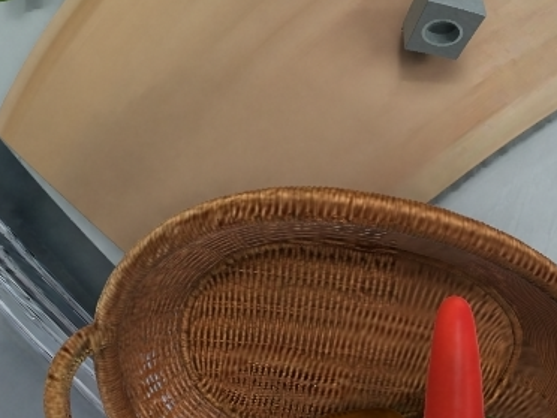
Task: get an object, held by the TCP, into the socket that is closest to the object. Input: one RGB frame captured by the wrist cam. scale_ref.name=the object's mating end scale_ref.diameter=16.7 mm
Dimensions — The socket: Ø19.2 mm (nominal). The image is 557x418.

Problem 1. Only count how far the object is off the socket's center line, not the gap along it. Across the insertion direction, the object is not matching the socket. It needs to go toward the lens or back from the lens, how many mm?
Toward the lens, 6 mm.
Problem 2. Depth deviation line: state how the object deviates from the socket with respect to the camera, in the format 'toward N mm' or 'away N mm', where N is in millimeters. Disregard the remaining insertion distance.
away 6 mm
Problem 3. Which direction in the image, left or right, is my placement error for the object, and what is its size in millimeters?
Left, 5 mm
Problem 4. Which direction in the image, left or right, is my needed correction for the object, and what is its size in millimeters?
Right, 5 mm
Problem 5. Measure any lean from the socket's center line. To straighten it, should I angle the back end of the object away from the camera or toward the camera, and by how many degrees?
Toward the camera, 9 degrees
